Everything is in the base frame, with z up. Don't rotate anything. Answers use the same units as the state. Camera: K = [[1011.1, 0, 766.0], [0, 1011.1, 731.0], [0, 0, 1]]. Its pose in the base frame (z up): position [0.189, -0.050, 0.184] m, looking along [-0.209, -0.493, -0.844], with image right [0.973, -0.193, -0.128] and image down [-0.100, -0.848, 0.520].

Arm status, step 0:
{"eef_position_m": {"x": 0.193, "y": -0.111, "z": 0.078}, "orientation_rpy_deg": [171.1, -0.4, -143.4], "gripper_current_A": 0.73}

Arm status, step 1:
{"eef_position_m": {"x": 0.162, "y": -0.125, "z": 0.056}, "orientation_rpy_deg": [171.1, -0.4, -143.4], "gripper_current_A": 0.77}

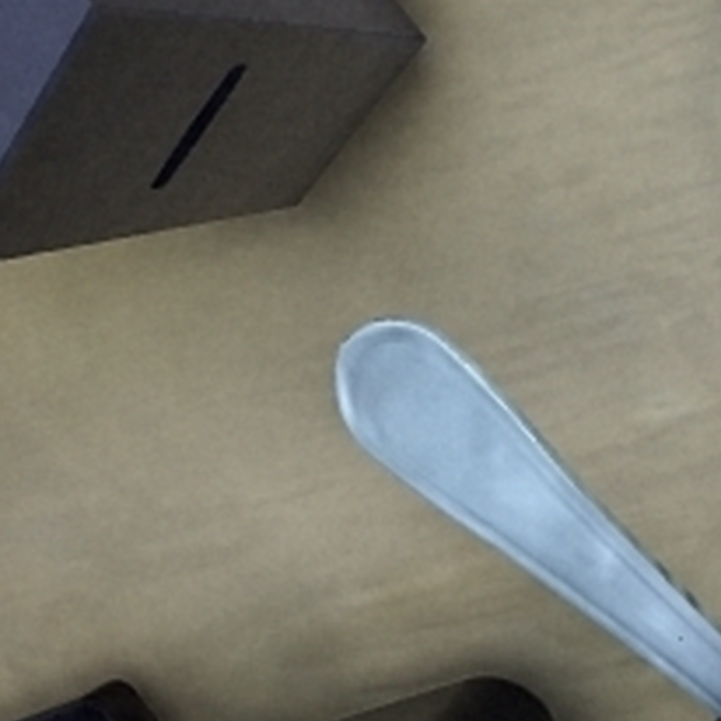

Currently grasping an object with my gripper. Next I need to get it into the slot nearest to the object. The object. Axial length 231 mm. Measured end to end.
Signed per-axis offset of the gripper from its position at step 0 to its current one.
{"x": -0.031, "y": -0.014, "z": -0.022}
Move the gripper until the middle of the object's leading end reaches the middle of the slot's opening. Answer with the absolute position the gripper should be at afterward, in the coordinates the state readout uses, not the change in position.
{"x": 0.149, "y": -0.098, "z": 0.048}
